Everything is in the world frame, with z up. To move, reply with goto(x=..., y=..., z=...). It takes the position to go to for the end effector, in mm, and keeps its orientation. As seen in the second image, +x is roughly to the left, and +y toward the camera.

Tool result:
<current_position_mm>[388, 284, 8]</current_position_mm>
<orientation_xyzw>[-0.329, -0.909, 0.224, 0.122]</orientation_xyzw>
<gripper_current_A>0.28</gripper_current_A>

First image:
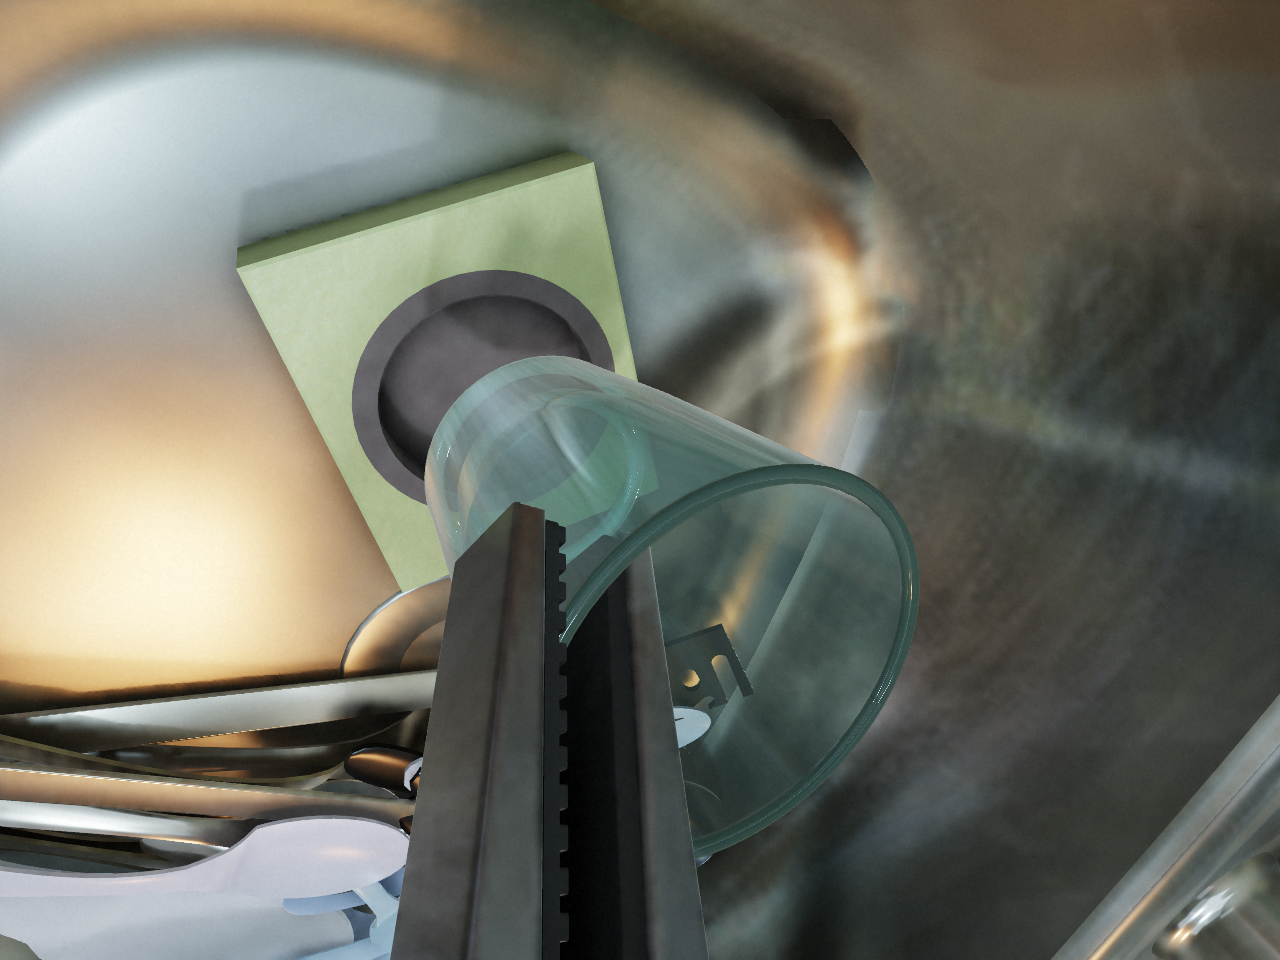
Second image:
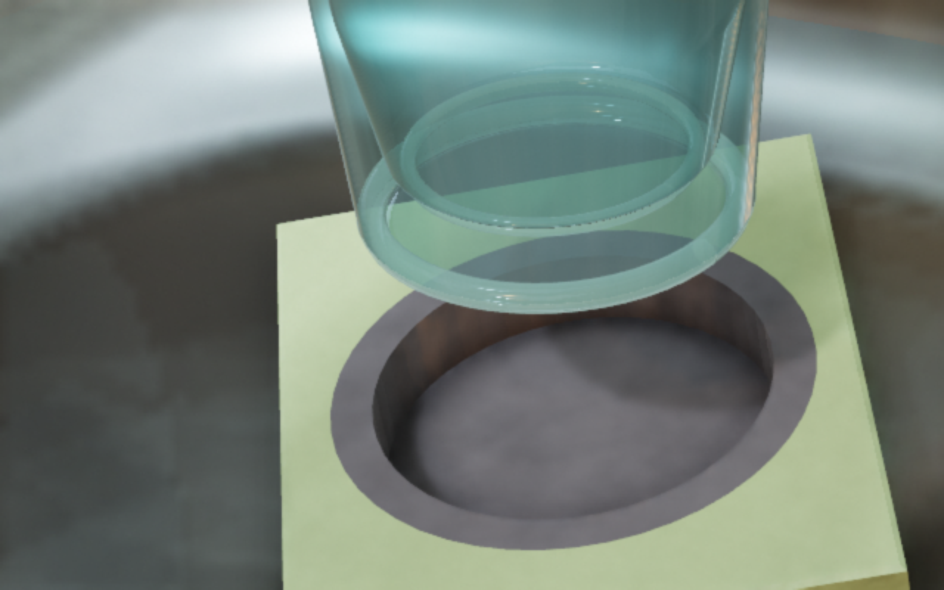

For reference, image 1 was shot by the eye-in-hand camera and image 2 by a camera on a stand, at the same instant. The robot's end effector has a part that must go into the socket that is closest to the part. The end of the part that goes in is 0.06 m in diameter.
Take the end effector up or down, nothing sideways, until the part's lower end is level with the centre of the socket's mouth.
goto(x=388, y=284, z=-26)
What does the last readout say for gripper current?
0.28 A
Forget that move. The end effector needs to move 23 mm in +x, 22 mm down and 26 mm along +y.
goto(x=411, y=310, z=-14)
